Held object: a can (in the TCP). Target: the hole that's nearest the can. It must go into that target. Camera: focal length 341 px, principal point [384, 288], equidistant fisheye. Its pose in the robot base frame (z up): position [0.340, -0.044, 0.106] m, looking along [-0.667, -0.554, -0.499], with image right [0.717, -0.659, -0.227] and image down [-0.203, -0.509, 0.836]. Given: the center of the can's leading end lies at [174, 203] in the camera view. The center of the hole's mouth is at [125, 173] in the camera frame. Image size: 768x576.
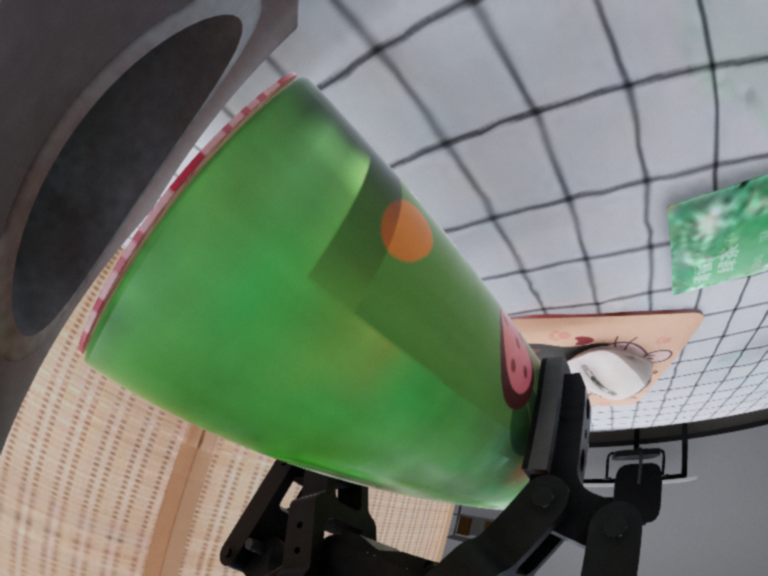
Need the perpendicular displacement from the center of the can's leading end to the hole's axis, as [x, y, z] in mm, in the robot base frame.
[0.3, 0.0, 1.2]
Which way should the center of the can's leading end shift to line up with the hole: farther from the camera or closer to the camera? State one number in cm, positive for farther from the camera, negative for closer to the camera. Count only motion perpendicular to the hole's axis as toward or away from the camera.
-0.08
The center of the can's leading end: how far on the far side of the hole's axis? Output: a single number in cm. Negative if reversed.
0.08
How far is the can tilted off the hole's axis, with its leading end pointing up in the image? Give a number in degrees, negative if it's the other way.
4
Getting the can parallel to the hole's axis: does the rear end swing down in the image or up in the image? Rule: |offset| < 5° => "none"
none
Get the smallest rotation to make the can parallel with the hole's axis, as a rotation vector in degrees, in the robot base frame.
[3, 0, 2]
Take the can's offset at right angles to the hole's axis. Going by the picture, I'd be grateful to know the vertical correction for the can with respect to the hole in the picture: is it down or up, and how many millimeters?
Down, 0.9 mm
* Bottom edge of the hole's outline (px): [46, 326]
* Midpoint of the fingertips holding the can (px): [462, 378]
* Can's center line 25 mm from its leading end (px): [266, 277]
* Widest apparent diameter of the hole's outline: 383 px
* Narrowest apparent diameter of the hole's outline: 92 px
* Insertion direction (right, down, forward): [-0.66, -0.51, -0.55]
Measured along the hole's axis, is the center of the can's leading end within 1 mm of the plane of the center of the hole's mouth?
No
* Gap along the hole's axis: 1.18 cm
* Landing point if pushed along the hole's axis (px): [129, 170]
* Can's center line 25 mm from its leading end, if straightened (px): [271, 271]
